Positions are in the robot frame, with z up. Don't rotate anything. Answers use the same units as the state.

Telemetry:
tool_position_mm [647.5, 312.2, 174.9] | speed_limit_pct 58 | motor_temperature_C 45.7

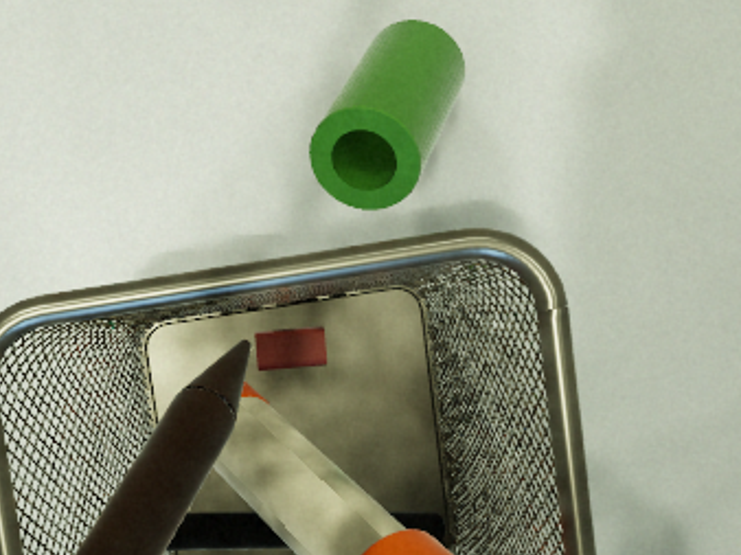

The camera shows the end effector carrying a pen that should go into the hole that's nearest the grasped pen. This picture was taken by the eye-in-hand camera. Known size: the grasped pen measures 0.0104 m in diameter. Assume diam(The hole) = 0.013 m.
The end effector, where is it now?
[647.5, 312.2, 174.9]

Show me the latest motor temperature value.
45.7 C
